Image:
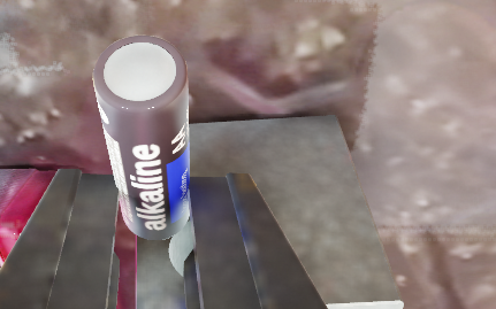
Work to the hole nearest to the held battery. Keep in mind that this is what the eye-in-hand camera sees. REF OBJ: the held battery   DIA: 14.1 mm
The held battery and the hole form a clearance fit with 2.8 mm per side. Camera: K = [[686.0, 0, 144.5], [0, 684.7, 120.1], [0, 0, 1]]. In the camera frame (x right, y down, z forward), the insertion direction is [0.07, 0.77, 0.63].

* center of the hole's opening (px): (215, 249)
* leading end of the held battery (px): (156, 212)
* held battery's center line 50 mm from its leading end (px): (139, 70)
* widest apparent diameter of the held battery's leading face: 65 px
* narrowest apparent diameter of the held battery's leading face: 59 px
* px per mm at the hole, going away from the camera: 3.7
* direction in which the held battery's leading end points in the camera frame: [0.06, 0.53, 0.84]
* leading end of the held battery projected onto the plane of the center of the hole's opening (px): (159, 241)
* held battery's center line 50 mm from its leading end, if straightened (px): (137, 1)

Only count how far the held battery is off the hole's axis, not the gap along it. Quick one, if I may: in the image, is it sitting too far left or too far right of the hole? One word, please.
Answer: left

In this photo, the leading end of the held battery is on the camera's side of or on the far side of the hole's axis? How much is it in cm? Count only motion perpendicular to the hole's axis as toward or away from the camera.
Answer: far side, 0.3 cm

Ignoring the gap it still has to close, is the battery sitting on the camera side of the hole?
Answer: No

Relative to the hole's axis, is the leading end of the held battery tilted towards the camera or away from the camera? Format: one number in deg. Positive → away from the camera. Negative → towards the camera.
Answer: 18

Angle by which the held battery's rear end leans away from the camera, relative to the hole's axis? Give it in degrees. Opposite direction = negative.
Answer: -18
